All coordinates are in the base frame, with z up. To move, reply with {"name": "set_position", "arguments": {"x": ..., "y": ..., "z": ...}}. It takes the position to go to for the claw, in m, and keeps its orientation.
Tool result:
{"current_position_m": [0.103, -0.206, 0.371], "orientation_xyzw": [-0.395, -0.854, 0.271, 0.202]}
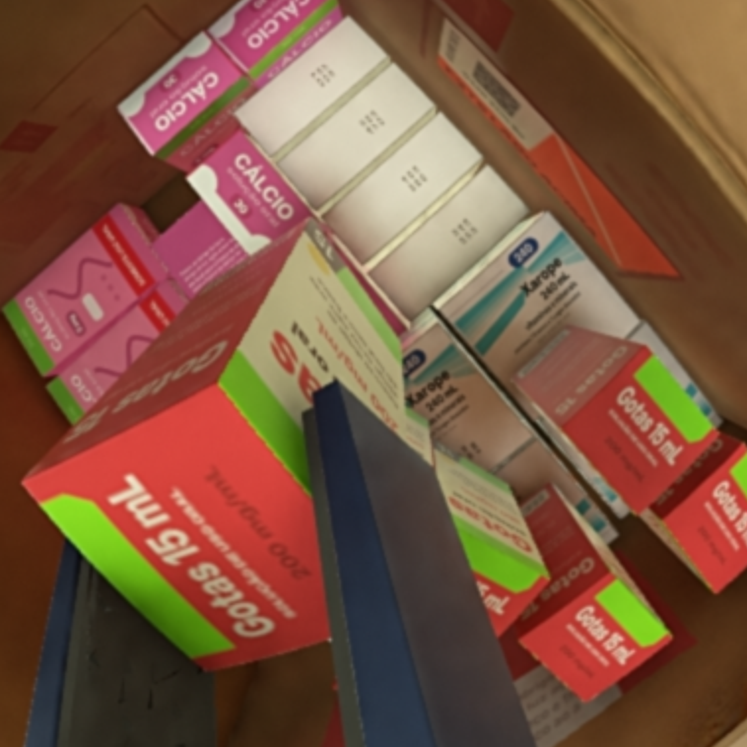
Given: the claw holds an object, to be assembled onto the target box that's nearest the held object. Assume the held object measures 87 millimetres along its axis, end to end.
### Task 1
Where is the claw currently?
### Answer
[0.103, -0.206, 0.371]
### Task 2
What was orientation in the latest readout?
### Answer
[-0.395, -0.854, 0.271, 0.202]
